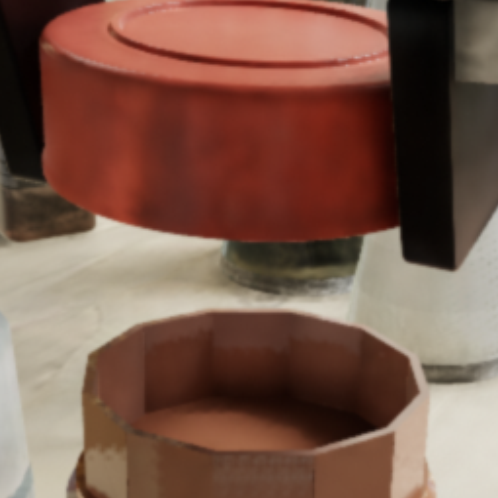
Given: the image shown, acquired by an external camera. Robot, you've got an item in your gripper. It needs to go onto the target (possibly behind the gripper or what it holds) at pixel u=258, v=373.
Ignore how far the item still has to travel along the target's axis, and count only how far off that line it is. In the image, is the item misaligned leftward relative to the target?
Yes

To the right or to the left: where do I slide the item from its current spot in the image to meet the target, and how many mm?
To the right, 1 mm

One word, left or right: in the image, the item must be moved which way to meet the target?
right

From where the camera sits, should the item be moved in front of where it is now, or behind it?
in front

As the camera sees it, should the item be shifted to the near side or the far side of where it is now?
the near side
